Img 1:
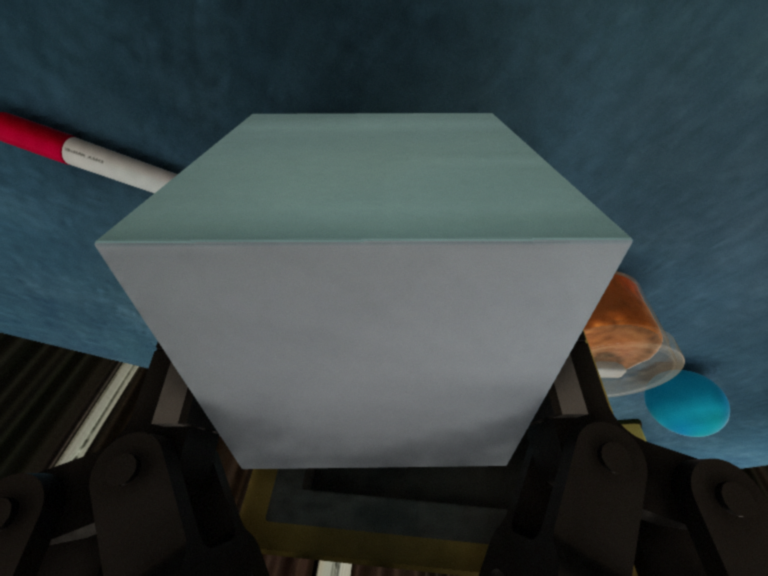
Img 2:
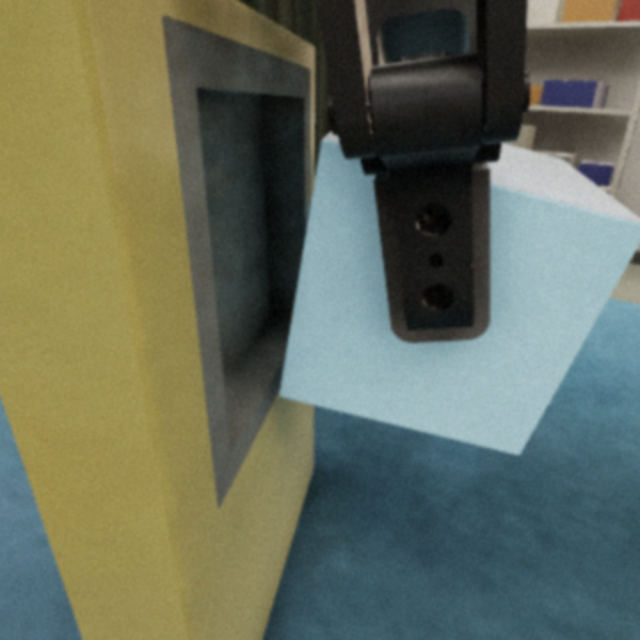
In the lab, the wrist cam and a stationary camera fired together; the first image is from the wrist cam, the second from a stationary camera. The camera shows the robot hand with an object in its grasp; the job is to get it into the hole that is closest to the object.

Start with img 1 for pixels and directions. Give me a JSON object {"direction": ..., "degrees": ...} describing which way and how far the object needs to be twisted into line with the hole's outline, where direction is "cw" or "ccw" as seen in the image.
{"direction": "cw", "degrees": 5}
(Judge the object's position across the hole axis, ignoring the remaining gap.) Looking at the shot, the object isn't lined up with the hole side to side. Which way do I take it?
Right
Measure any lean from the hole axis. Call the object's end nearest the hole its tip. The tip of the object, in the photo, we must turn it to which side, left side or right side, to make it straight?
left
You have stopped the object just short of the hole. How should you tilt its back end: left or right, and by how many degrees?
Right, 2°
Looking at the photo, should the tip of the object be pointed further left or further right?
It should be pointed further left.
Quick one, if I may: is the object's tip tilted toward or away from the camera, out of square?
Toward
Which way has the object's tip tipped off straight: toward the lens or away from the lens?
Toward the lens, by 10°.
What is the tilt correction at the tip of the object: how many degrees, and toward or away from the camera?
10° away from the camera
